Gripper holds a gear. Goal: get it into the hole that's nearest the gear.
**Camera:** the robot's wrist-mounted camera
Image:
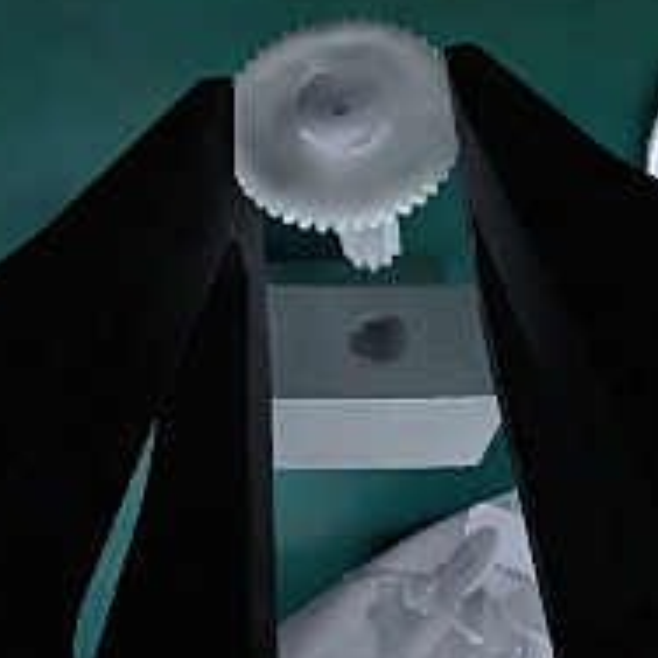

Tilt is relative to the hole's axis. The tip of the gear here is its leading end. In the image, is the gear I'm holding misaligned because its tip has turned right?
Yes

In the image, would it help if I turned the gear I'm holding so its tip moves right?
No

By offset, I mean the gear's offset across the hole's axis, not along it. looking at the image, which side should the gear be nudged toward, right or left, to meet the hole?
right

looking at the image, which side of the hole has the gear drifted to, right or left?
left

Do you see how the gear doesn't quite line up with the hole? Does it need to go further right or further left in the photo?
It needs to go further right.

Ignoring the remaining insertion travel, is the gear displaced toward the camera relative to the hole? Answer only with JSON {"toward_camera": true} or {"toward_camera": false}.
{"toward_camera": true}

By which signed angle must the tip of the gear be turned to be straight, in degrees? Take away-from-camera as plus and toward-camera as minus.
-5°
